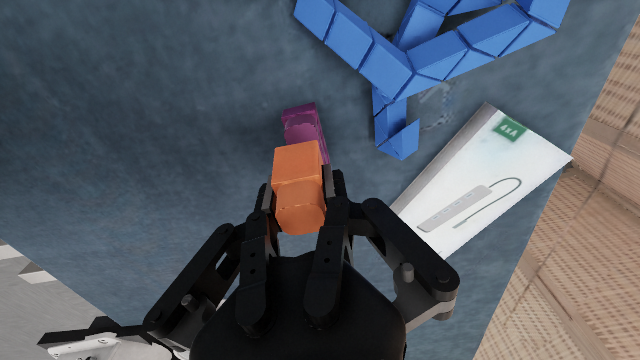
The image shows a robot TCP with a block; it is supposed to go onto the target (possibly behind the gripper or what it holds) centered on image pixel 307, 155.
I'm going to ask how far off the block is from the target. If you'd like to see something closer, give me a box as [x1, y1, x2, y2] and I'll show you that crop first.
[230, 90, 400, 260]
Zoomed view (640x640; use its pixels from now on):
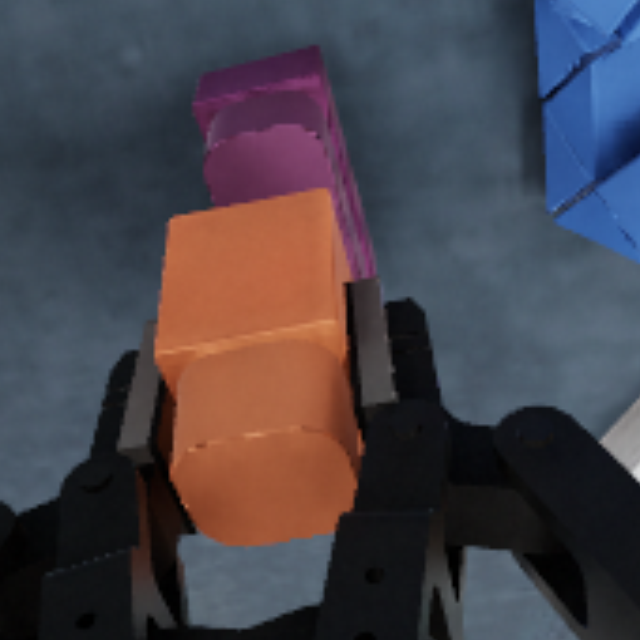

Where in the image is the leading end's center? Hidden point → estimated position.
(287, 320)

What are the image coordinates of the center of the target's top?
(290, 245)

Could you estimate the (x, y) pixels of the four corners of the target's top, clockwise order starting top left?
(190, 145), (317, 114), (377, 332), (267, 356)

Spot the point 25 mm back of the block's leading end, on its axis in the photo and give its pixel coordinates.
(290, 409)

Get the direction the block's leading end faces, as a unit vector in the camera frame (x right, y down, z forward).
[-0.06, -0.69, 0.72]

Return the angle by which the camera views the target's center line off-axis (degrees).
31

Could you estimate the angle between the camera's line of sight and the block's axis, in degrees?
43

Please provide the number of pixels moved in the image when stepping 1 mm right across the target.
4.2

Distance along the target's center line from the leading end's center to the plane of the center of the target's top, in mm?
30.8 mm

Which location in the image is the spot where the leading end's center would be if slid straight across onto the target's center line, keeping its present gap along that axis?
(289, 322)

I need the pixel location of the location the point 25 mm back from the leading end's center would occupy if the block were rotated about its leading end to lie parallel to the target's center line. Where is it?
(286, 397)

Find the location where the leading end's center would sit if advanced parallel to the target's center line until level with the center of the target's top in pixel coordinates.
(289, 244)

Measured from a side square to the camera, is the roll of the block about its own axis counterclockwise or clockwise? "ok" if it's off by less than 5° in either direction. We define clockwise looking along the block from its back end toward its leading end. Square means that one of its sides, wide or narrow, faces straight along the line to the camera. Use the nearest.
counterclockwise

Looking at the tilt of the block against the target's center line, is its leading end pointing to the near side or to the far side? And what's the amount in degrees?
7° to the near side

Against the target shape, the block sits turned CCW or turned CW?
CW

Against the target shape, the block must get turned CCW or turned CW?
CCW

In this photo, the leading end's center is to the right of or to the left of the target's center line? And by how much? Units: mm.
0.2 mm left
